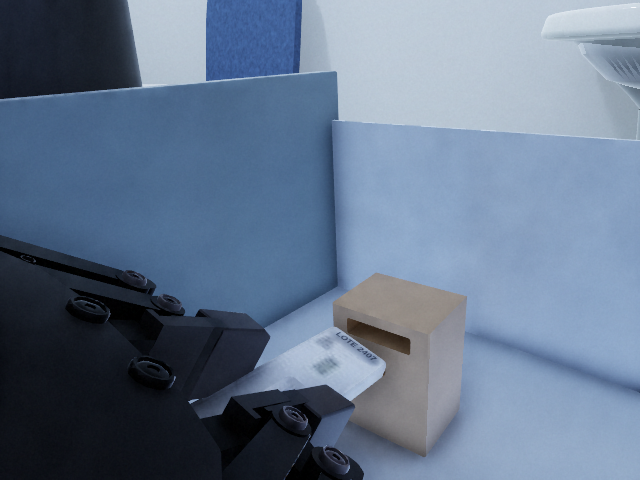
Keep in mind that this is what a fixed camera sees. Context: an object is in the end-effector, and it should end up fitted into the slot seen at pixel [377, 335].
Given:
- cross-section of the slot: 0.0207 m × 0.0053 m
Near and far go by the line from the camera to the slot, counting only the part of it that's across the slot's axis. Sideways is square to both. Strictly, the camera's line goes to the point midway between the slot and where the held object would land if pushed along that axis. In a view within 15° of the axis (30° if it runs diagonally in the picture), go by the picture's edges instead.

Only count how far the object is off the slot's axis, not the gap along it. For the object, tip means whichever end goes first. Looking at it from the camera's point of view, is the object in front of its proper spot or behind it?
behind

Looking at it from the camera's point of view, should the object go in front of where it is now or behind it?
front

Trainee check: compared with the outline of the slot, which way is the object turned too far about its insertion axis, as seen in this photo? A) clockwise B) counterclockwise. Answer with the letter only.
A

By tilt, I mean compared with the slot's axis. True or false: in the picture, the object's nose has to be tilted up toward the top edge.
True

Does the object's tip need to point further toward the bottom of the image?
No

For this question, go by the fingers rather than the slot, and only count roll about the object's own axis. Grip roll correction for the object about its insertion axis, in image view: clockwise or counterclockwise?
clockwise
